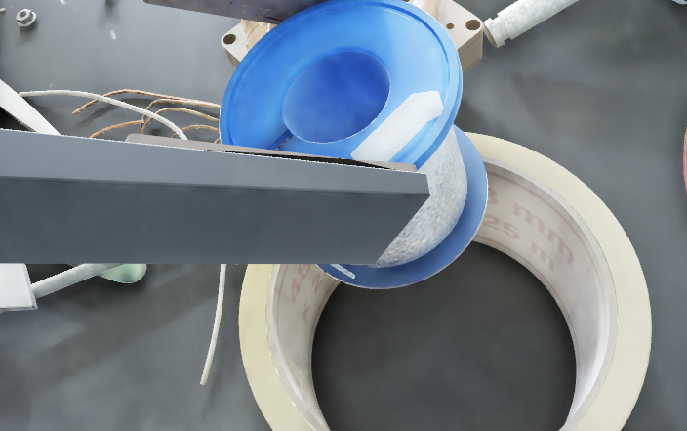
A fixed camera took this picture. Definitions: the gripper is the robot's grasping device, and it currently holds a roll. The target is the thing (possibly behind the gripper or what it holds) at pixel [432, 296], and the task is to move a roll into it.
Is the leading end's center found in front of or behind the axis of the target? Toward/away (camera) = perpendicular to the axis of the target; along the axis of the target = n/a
behind
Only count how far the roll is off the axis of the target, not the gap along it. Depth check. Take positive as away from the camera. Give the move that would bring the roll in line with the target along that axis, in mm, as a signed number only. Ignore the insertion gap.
-24.9
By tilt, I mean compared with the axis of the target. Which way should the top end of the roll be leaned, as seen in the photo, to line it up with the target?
Right
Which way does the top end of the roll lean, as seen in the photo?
Left
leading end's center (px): [387, 196]
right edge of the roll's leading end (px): [485, 171]
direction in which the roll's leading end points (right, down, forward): [0.32, 0.46, 0.83]
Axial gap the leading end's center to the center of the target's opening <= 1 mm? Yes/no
no
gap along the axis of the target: 8.1 mm
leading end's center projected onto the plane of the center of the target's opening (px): [390, 211]
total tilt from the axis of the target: 8 degrees
